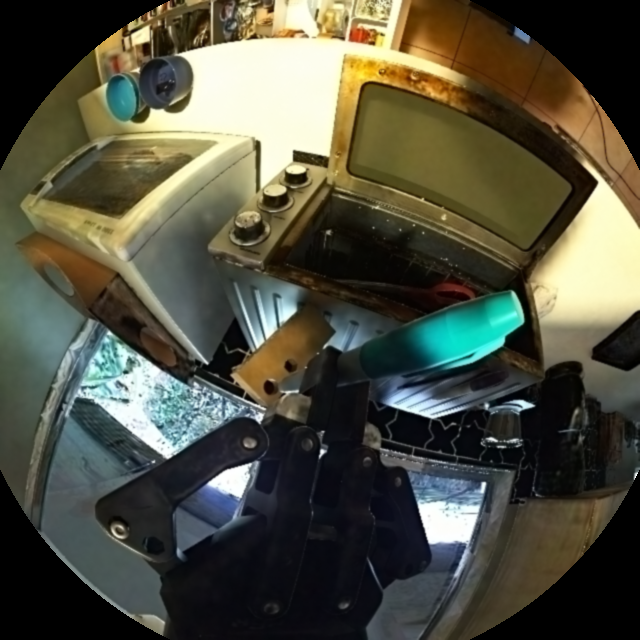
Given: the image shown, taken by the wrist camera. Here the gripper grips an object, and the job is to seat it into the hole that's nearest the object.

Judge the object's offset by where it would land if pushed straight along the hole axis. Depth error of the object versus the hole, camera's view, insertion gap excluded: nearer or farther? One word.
nearer
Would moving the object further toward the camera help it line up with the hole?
No
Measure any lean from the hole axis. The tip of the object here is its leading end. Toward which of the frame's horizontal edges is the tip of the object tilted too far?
Toward the bottom edge
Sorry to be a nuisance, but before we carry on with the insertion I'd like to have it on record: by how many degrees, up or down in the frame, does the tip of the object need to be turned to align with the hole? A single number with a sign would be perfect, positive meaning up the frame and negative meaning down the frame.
+3°
